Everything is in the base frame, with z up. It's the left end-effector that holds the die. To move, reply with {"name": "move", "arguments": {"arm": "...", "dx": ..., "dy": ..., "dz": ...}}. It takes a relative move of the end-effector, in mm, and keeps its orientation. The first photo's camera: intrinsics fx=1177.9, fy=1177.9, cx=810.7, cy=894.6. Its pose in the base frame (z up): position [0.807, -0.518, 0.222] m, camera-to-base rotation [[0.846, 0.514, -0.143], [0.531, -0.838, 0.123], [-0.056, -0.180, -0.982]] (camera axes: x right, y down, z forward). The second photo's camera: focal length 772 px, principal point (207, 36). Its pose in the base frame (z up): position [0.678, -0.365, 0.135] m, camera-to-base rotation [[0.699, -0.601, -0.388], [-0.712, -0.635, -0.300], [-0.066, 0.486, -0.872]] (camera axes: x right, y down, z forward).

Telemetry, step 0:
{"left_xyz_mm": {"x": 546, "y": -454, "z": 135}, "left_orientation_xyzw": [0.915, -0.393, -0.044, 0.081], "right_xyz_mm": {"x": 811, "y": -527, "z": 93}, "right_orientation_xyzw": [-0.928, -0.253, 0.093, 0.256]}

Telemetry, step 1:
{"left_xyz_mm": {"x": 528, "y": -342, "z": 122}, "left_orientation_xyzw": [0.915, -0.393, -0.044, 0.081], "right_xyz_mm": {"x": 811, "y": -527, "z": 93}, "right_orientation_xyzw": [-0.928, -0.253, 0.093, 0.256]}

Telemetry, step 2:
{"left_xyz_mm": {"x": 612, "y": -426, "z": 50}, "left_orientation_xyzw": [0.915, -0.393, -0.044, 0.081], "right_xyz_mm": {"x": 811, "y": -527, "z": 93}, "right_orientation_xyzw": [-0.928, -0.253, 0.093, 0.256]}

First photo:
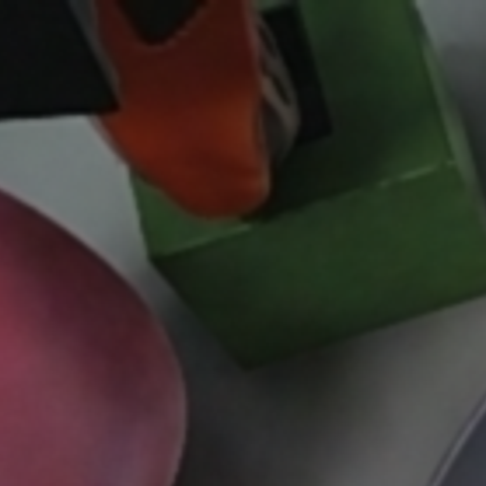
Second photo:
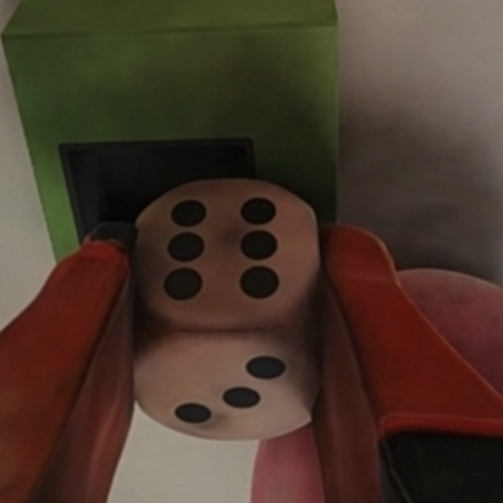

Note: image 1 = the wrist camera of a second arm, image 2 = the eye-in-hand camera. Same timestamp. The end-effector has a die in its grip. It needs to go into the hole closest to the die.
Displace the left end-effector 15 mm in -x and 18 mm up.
{"name": "move", "arguments": {"arm": "left", "dx": -15, "dy": 0, "dz": 18}}
